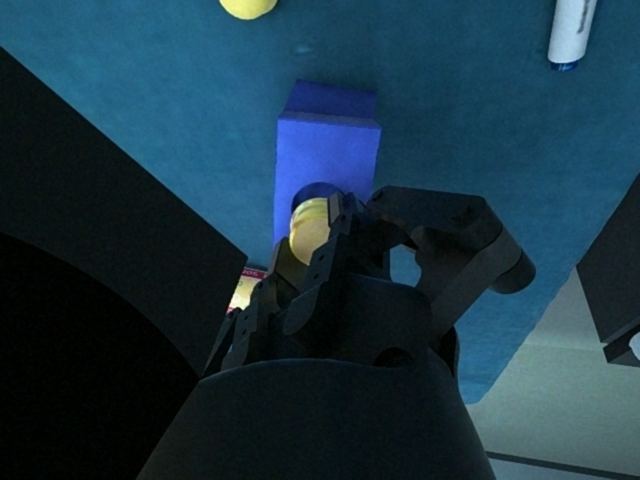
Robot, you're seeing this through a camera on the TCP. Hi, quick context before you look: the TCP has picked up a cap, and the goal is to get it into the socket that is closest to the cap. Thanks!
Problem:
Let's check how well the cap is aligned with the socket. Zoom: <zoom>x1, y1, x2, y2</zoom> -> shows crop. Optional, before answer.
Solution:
<zoom>250, 150, 380, 280</zoom>
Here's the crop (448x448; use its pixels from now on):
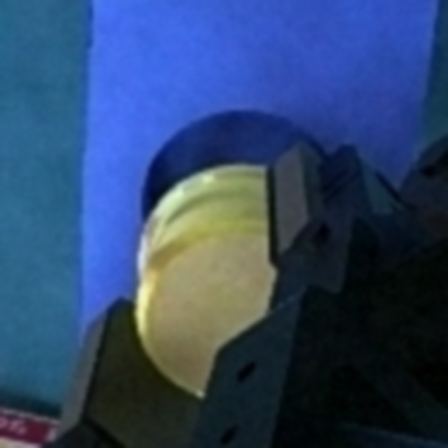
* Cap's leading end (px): (240, 258)
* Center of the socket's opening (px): (240, 206)
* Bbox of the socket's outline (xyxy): [141, 110, 340, 294]
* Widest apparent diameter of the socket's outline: 199 px
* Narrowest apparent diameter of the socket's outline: 184 px
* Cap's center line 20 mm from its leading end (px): (238, 313)
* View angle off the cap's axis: 24°
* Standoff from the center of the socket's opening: 13.8 mm
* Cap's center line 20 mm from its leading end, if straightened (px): (240, 312)
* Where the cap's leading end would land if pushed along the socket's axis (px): (240, 225)
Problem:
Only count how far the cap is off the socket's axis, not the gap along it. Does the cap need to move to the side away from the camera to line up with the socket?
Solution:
No
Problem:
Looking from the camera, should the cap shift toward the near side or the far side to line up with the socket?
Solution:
Near side
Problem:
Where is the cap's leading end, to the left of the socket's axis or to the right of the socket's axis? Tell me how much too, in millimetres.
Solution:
Left, 0.1 mm
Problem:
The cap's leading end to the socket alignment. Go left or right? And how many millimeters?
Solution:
Right, 0.1 mm
